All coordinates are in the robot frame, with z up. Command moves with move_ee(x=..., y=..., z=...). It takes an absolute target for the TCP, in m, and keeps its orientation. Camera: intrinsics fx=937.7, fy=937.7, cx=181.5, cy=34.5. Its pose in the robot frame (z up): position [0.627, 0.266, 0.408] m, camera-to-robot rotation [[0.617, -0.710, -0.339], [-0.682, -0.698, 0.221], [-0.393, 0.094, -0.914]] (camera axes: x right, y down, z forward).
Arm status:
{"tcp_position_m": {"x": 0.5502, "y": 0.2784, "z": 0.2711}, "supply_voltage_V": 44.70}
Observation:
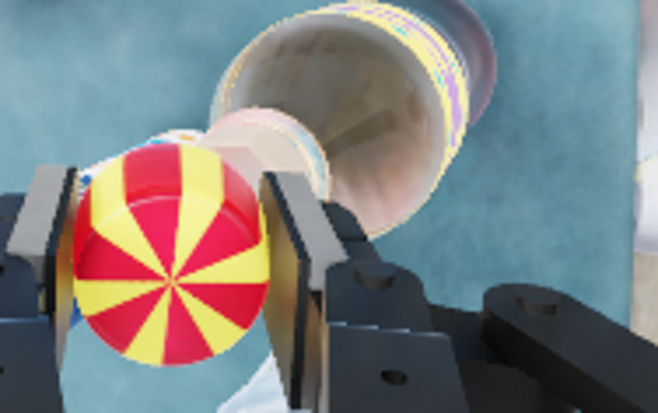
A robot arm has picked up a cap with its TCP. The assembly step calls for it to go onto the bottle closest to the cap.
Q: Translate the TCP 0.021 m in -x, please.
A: move_ee(x=0.5292, y=0.2784, z=0.2711)
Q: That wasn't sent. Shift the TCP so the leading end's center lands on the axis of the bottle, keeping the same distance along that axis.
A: move_ee(x=0.5485, y=0.2769, z=0.2711)
